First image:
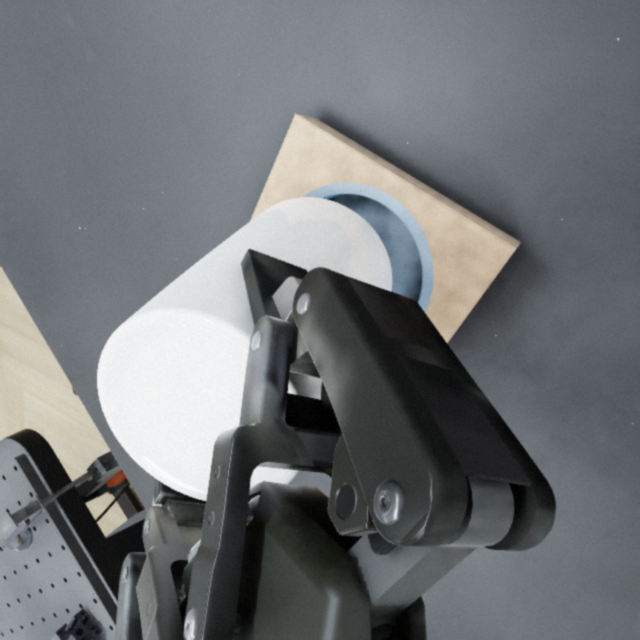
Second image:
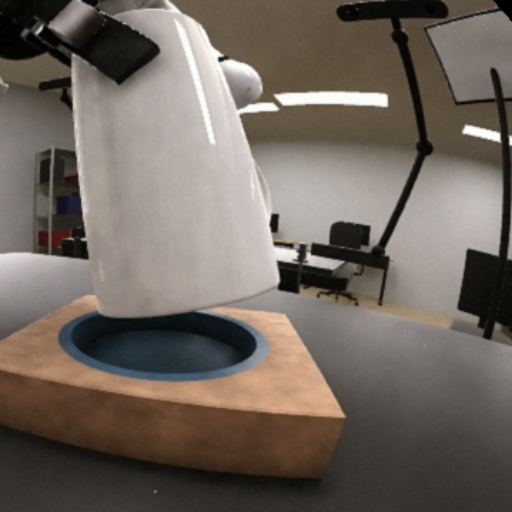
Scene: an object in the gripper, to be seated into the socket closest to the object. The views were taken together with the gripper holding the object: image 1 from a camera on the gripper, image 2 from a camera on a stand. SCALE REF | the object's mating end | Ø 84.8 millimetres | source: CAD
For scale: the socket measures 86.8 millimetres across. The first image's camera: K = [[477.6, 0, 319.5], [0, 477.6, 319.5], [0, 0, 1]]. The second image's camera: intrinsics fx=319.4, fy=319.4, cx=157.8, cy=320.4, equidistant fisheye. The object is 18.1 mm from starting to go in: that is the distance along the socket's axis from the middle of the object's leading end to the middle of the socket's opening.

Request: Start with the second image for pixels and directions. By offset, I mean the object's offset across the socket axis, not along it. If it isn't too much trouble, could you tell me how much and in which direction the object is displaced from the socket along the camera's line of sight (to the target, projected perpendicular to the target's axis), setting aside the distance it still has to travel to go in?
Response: 4 mm away from the camera
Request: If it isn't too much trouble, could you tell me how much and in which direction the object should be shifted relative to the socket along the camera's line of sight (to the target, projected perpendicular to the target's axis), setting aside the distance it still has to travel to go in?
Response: 4 mm toward the camera
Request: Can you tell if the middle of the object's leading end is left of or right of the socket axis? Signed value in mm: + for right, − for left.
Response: 10
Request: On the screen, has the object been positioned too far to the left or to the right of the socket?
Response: It has been positioned too far to the right.
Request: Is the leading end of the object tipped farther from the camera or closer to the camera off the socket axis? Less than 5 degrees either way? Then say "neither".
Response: neither
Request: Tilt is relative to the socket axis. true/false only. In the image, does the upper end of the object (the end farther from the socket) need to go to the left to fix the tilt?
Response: false
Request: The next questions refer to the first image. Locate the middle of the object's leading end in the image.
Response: [312, 277]
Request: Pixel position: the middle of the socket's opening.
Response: [345, 274]
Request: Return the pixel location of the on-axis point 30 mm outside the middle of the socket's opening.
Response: [321, 284]
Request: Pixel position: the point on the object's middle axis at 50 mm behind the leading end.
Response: [281, 314]
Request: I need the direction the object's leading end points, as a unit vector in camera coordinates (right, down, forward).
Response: [0.26, -0.40, 0.88]
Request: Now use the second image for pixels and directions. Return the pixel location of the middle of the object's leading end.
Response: [188, 294]
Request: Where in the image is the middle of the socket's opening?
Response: [164, 331]
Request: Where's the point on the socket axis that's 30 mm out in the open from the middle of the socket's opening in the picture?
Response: [167, 268]
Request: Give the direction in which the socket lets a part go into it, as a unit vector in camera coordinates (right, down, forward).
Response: [-0.05, 0.95, 0.30]
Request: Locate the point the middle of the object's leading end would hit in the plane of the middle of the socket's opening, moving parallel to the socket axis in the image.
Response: [185, 330]
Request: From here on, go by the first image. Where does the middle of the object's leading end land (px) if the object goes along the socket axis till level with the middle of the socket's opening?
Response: [327, 272]
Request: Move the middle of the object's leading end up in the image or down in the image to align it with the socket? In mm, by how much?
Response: down, 5 mm
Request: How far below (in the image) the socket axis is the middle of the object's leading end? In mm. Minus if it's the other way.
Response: -5
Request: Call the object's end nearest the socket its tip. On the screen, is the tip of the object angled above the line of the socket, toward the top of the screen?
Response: Yes
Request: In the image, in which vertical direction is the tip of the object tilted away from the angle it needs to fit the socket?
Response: Up
